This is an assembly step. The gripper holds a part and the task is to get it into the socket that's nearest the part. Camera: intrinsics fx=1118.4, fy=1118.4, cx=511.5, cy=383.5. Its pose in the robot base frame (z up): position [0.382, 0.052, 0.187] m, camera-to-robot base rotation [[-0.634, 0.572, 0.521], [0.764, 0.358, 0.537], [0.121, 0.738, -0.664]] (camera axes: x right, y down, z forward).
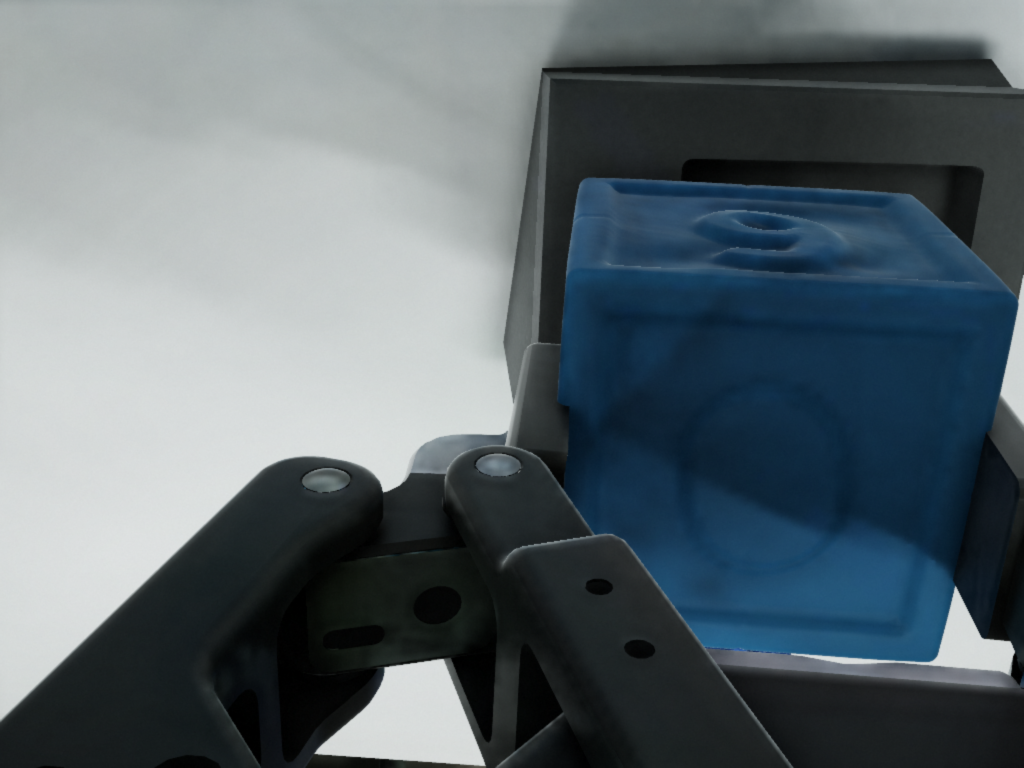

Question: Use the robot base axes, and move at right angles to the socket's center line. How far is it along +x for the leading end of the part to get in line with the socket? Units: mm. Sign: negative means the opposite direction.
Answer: -12.9

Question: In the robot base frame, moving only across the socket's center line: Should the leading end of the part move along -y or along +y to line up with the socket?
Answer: +y

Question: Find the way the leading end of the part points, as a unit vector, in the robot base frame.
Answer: [0.20, 0.42, -0.89]

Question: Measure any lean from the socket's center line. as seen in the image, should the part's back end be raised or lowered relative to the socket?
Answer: it should be raised.

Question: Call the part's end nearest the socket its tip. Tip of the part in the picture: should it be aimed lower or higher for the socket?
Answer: lower

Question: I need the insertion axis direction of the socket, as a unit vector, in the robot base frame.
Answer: [0.33, 0.35, -0.88]

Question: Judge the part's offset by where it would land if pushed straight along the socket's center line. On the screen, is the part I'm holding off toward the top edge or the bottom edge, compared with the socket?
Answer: top

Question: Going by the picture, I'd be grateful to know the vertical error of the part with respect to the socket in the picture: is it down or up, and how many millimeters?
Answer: Up, 0.6 mm

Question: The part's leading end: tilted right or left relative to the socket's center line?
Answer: Right

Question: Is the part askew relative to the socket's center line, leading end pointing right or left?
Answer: Right

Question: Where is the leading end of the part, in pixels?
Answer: [727, 337]

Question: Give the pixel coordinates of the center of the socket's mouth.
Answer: [815, 309]

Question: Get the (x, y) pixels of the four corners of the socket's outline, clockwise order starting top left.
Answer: [682, 157], [985, 166], [936, 446], [658, 441]

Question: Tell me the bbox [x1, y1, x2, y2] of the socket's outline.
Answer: [658, 157, 985, 446]

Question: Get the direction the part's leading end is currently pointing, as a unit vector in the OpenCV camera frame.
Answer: [0.08, -0.39, 0.92]

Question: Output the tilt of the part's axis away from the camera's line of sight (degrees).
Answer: 21 deg

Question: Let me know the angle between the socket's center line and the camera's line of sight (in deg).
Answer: 24 deg

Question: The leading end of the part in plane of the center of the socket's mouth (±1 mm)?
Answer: No

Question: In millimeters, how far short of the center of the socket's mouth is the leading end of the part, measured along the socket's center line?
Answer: 19.2 mm

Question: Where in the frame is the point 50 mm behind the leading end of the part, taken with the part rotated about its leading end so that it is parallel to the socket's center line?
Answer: [813, 448]

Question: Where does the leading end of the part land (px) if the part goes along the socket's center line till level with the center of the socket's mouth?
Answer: [704, 307]
